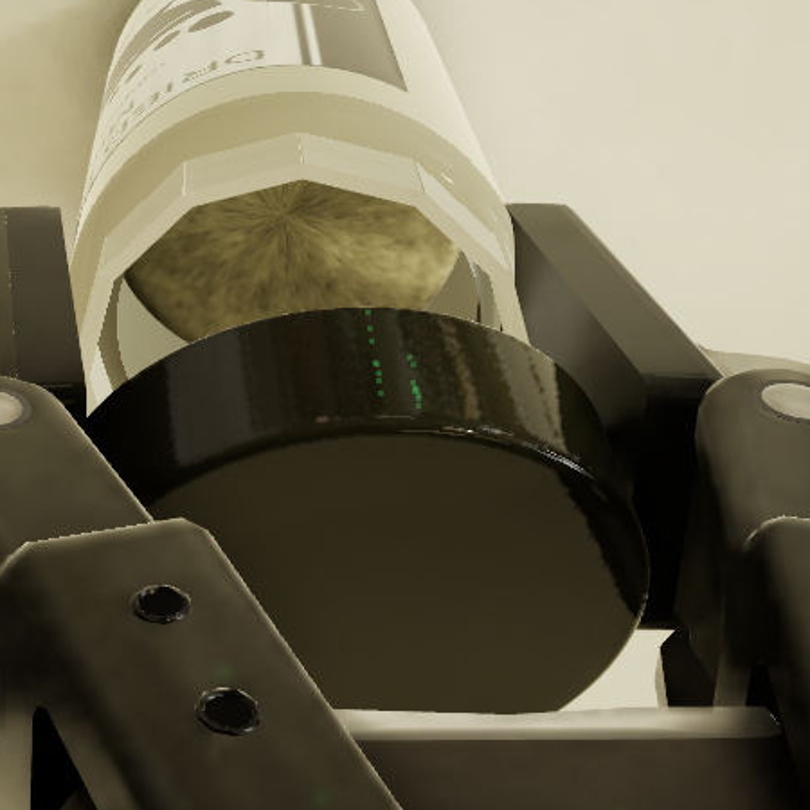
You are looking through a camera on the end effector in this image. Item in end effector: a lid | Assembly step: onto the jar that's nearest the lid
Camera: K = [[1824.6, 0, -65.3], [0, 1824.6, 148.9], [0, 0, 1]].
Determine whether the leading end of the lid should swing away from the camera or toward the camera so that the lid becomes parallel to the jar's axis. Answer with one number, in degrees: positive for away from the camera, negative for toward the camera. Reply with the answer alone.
23

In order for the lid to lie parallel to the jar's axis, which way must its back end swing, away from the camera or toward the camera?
toward

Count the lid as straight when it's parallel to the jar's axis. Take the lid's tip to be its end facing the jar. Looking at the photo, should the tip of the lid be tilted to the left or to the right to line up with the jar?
To the right.

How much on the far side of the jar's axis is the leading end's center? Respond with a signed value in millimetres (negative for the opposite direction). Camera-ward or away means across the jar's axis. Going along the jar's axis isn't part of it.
5.9

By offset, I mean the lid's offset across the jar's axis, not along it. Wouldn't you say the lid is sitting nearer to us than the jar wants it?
No
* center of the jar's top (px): [301, 379]
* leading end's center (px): [324, 502]
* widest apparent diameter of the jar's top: 458 px
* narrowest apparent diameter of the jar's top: 408 px
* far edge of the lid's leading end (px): [333, 663]
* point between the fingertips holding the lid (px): [263, 290]
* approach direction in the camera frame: [0.14, -0.31, 0.94]
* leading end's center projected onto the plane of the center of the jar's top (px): [317, 441]
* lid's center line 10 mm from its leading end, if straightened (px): [331, 567]
